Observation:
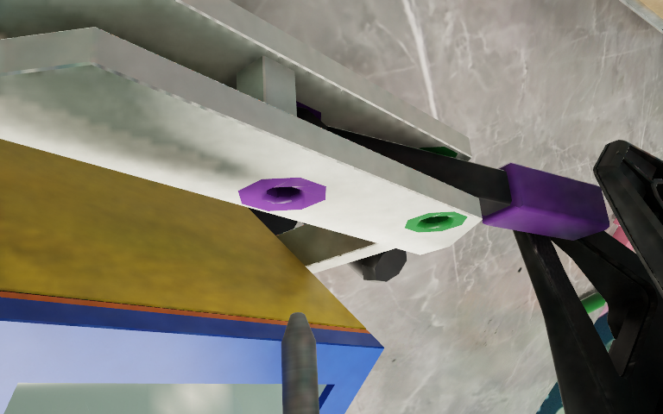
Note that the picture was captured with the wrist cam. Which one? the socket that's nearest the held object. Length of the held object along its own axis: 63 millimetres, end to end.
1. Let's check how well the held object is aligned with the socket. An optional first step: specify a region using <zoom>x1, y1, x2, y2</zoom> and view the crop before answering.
<zoom>50, 44, 420, 414</zoom>
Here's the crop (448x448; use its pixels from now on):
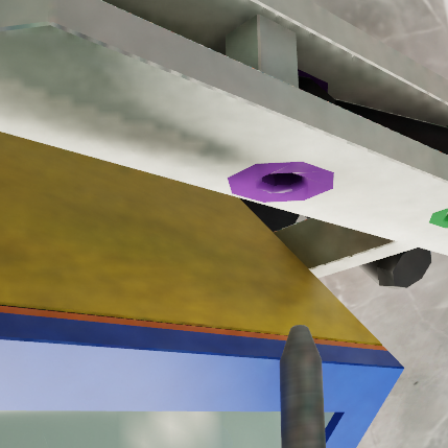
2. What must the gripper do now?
Swing the held object's back end 3° to the far side, pivoting on its leading end. Shift the held object 1.7 mm left and 5.9 mm to the far side. Then guide it straight in.
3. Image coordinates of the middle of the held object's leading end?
(299, 326)
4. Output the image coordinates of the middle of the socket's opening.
(281, 183)
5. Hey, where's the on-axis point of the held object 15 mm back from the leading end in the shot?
(303, 435)
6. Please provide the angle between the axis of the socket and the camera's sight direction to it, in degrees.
68°
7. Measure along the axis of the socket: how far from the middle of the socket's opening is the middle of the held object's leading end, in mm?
24.7 mm
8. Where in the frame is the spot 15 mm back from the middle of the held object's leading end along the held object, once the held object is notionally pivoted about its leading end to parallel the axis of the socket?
(304, 435)
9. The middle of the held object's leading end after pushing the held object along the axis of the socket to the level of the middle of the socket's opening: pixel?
(292, 168)
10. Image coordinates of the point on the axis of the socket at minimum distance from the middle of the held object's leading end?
(287, 334)
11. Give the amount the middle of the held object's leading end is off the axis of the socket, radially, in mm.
6.2 mm
